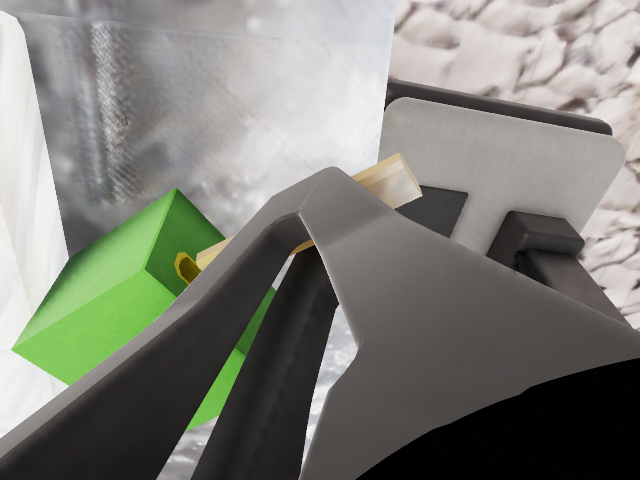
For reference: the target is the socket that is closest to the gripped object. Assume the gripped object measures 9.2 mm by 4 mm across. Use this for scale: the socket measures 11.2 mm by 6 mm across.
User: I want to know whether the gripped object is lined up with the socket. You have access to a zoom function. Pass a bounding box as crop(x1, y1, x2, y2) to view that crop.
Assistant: crop(150, 210, 250, 310)
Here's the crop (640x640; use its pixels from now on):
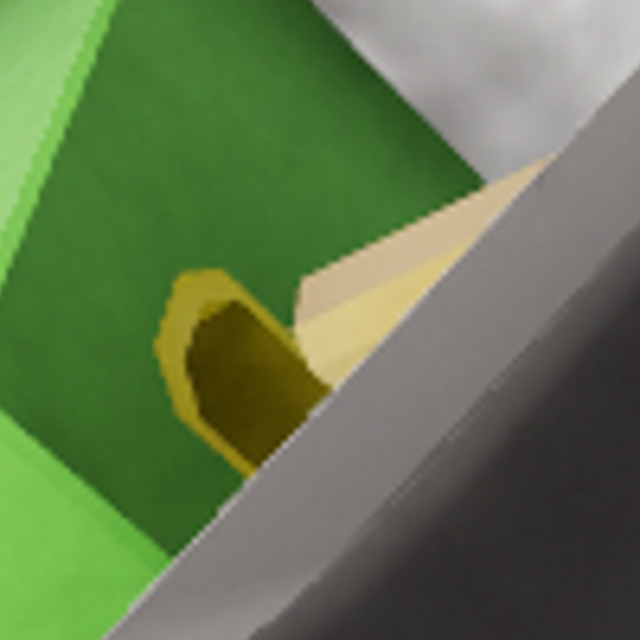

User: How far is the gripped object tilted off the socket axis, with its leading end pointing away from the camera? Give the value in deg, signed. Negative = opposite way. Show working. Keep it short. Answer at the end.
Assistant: If it were straight, the gripped object would be seen about 60° from end-on
It's seen about 56° from end-on
Its back end leans 60 - 56 = 4° closer to the camera, so its leading end points farther from the camera
Final answer: +4

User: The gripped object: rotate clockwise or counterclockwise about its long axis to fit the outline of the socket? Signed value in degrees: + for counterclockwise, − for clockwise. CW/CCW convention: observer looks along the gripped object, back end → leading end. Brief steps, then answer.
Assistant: Across its leading end, its midline runs from [297, 304] to [493, 456]
Matched to the socket, that would run from [302, 287] to [489, 473]
So it's rolled about 9° counterclockwise
Final answer: -9

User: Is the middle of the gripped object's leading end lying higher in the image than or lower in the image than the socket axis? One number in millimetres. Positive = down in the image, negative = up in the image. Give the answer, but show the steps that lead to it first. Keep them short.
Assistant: Leading end at [398, 383], socket at [315, 445]
Gap along the axis ≈ 3.5 mm
Pushed straight in, it lands at [313, 432]
Its miss has a component of 12.8 px up in the image
Scale that way ≈ 31.32 px/mm
Offset = 12.8 / 31.32 = 0.4 mm
Final answer: -0.4
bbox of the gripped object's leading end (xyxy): [295, 277, 494, 487]
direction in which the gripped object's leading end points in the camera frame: [-0.85, 0.39, 0.36]
